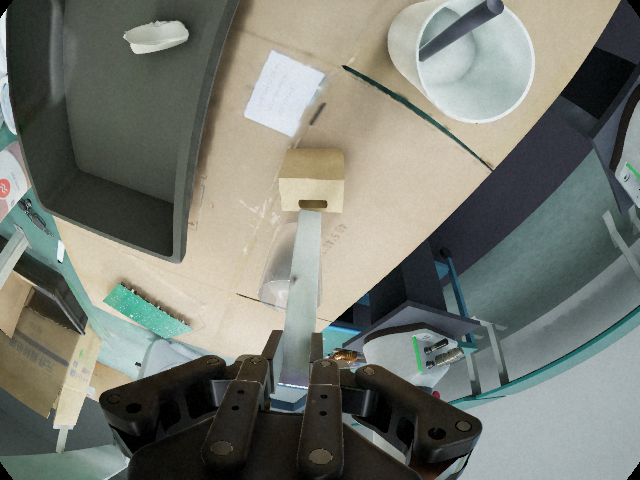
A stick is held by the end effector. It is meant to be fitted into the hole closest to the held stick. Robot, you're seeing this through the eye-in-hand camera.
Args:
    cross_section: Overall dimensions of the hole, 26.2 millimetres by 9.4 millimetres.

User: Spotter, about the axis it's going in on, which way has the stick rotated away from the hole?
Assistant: Clockwise
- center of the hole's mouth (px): (312, 204)
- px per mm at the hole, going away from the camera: 0.9
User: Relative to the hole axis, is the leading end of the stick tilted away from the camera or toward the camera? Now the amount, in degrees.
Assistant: 1° toward
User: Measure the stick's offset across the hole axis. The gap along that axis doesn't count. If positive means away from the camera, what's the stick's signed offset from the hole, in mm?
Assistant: +8.5 mm
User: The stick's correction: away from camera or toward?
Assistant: Toward the camera.
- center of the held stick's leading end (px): (310, 212)
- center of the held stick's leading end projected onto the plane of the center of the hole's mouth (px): (310, 211)
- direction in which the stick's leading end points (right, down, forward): [0.05, -0.74, 0.68]
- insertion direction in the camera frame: [0.04, -0.72, 0.69]
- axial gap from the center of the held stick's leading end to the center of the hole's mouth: 1.5 mm
